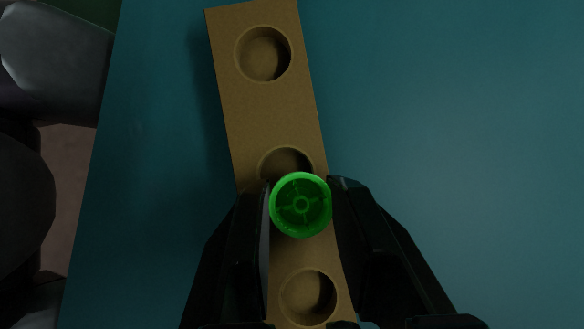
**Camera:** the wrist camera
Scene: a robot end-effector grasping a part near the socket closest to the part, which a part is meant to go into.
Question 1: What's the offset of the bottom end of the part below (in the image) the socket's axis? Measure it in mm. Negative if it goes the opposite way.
11.3

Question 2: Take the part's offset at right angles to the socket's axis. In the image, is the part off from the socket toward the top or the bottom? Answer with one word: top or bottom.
bottom

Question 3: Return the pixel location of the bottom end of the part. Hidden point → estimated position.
[299, 199]

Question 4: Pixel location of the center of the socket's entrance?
[286, 175]

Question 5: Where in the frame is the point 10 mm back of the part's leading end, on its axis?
[300, 203]

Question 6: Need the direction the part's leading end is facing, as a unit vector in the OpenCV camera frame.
[-0.03, 0.01, 1.00]

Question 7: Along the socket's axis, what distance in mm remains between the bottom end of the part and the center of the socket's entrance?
Hard to tell when looking along the axis: about 0 to 11 mm. A look from the side would help.

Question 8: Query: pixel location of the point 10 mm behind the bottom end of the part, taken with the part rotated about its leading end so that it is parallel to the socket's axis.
[300, 202]

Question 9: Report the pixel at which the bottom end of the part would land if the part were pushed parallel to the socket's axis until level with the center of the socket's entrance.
[298, 198]

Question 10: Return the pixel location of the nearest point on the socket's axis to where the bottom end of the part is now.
[286, 175]

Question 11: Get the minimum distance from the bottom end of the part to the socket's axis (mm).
12.9 mm
